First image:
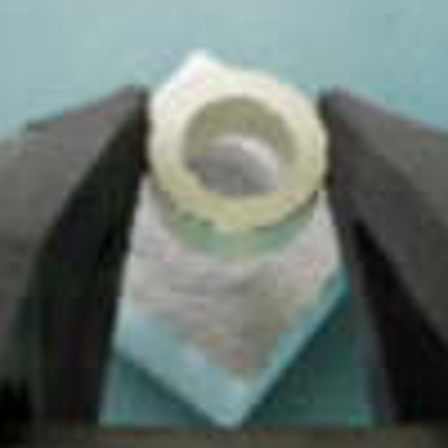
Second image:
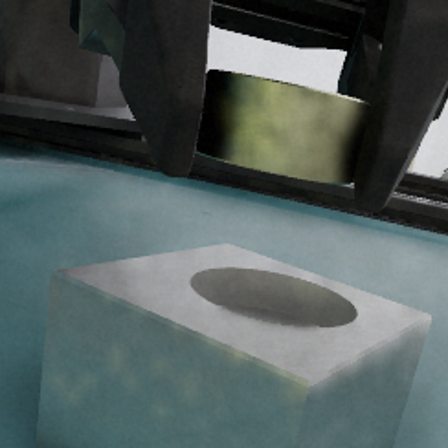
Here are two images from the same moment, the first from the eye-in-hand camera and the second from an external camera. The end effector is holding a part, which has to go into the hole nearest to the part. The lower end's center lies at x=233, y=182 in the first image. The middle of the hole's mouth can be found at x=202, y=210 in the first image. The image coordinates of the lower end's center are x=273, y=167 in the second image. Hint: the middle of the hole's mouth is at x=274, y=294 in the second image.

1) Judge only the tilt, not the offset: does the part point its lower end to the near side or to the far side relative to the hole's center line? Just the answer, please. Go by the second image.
near side
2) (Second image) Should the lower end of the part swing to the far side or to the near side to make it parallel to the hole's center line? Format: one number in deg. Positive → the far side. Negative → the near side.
+2
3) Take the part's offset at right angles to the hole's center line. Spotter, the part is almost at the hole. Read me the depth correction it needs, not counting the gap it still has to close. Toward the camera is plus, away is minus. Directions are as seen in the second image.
+3.5 mm
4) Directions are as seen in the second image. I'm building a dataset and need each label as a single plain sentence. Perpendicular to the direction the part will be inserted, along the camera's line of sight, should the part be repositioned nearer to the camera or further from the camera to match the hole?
It should be repositioned nearer to the camera.
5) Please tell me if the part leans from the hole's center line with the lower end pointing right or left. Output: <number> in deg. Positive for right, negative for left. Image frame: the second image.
0
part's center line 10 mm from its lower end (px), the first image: x=237, y=153
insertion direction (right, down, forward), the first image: [-0.05, 0.57, 0.82]
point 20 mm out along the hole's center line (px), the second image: x=300, y=170
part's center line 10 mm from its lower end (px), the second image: x=286, y=100
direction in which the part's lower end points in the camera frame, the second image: [-0.20, 0.93, 0.30]
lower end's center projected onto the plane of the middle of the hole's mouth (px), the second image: x=250, y=283
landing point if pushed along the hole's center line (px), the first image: x=225, y=234
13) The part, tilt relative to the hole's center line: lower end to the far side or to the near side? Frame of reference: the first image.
far side
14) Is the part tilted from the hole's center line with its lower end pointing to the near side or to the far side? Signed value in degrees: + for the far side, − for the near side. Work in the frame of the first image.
+2
